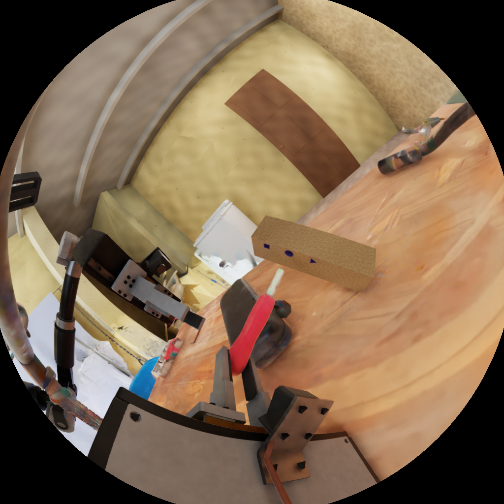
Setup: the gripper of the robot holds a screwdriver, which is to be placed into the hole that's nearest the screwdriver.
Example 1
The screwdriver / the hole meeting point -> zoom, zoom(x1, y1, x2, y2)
zoom(210, 210, 310, 310)
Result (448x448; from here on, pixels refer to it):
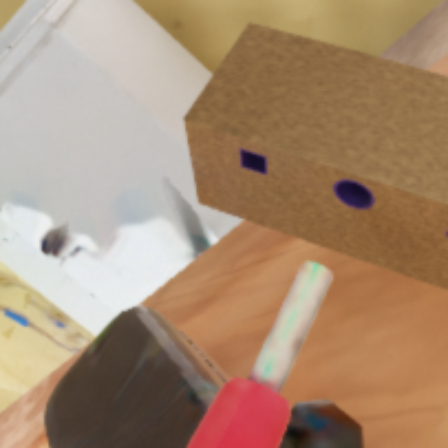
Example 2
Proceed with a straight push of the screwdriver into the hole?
Not yet. Swing the screwdriver's tail end 8° toward the viewer, pivoting on its leading end. Shift the screwdriver 4 mm toward the viewer. Then guide it straight in.
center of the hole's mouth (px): (353, 194)
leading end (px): (318, 269)
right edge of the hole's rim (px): (370, 202)
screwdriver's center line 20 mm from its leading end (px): (281, 347)
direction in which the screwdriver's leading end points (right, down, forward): [0.45, -0.80, 0.39]
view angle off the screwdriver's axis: 68°
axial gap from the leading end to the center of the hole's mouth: 20 mm
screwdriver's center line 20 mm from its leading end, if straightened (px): (281, 342)
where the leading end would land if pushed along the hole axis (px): (350, 203)
